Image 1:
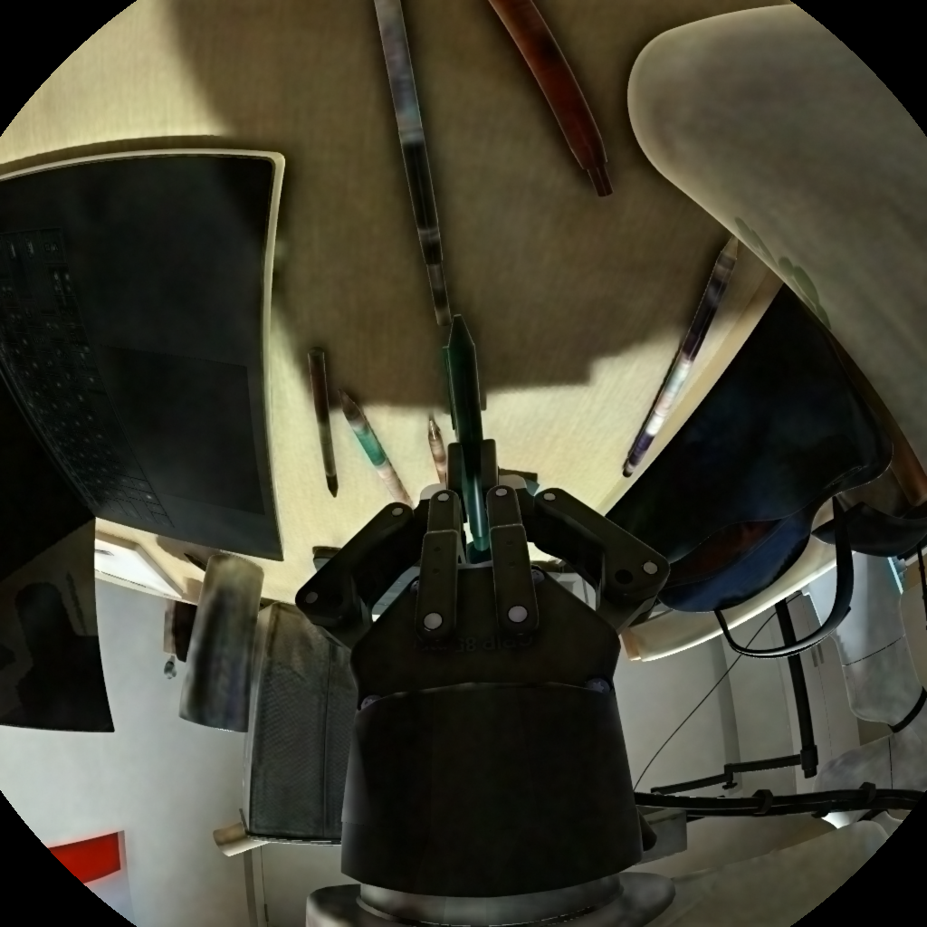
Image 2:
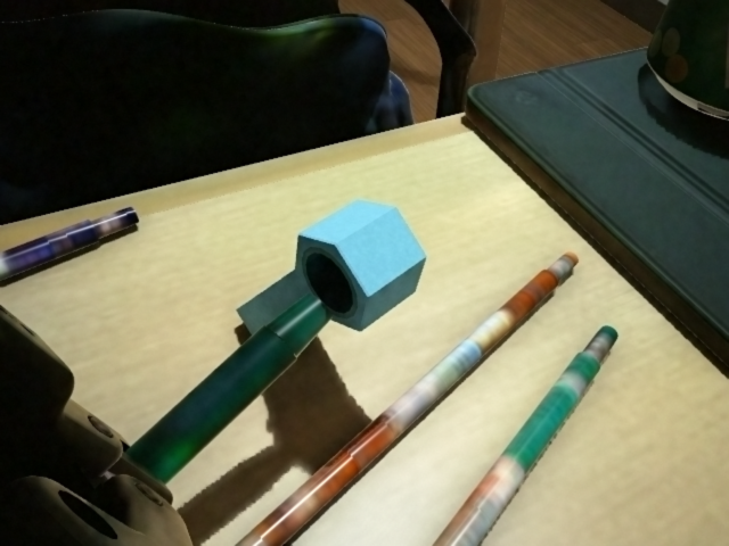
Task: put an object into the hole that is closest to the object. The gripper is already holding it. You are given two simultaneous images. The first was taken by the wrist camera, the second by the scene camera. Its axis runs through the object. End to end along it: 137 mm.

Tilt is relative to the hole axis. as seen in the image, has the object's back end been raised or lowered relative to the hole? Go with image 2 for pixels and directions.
it's been lowered.
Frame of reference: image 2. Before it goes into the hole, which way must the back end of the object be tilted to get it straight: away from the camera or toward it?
The back end must be tilted 14.7° toward the camera.
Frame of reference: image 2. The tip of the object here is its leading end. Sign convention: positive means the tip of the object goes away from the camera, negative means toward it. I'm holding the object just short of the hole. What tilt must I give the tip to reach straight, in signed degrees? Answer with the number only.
14.7
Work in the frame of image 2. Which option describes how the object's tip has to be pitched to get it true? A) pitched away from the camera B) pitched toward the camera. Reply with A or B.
A
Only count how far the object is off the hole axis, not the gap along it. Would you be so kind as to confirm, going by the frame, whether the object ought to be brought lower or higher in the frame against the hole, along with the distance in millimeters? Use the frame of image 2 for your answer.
Higher, 3 mm
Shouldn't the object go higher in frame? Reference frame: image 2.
Yes
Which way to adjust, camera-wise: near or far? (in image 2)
Near.
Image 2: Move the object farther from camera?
No
